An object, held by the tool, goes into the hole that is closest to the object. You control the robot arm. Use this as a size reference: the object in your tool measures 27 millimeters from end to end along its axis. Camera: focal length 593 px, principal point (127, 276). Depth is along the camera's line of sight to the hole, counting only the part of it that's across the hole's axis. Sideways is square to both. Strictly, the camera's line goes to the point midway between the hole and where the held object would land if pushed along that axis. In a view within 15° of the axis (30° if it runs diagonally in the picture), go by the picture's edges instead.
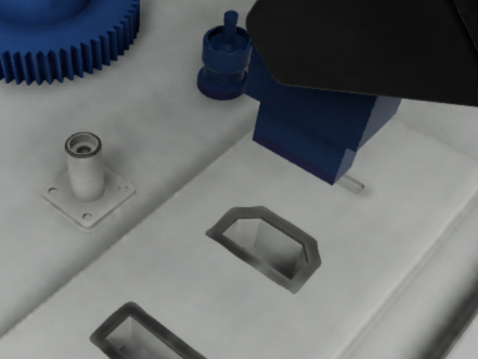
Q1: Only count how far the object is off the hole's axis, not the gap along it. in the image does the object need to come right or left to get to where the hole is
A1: left
